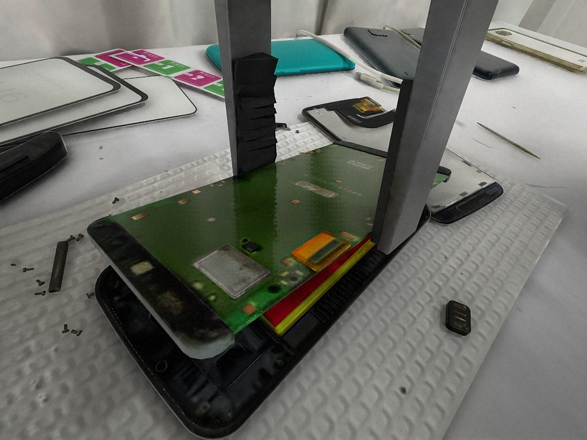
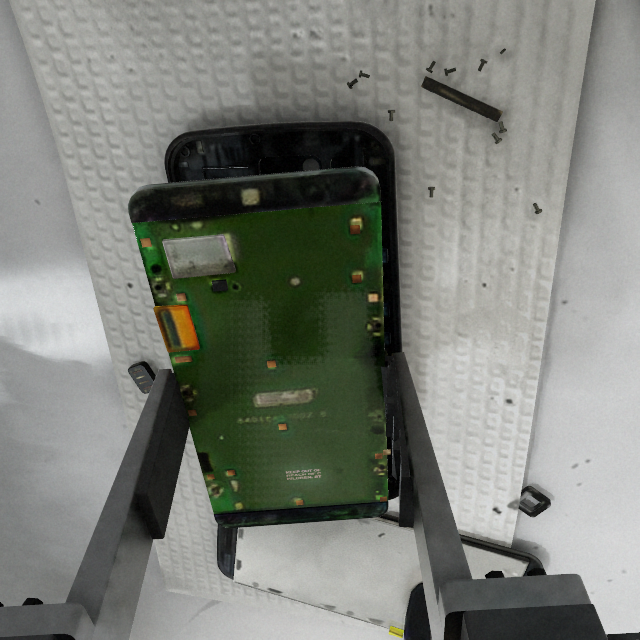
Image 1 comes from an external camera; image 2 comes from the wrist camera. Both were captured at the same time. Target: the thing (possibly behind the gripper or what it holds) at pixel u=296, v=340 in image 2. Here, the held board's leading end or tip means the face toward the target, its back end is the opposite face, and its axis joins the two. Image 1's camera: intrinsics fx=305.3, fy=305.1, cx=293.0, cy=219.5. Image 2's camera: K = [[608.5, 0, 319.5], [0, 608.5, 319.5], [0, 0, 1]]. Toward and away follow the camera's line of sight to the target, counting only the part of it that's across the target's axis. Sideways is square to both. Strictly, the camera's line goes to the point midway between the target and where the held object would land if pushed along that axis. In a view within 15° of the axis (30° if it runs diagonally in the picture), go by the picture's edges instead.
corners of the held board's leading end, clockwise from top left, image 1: (85, 235), (340, 146), (453, 177), (198, 371)

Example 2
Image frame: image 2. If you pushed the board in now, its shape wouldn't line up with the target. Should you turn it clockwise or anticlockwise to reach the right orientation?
Turn it anticlockwise.

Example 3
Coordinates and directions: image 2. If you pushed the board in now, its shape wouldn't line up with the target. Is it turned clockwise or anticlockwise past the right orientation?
It's turned clockwise past it.

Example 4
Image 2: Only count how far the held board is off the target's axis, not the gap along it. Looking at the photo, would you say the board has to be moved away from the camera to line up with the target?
No

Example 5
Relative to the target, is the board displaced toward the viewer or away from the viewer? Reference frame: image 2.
Away from the viewer

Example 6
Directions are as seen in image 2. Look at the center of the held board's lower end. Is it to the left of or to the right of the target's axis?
right

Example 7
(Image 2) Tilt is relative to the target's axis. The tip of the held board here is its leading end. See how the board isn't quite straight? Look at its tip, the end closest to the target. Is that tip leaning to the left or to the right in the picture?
Left

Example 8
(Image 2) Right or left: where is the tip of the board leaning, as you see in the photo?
left
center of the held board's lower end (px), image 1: (306, 200)
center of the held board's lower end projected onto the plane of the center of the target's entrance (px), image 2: (298, 347)
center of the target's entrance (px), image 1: (295, 236)
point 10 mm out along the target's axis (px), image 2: (288, 356)
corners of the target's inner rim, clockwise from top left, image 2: (160, 135), (388, 122), (404, 503), (235, 486)
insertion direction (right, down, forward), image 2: [0.23, -0.47, 0.85]
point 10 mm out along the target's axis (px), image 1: (298, 220)
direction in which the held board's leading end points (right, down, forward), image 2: [-0.03, -0.57, 0.82]
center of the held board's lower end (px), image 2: (282, 378)
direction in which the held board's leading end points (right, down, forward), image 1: [-0.03, 0.86, 0.51]
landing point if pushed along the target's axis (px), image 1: (299, 232)
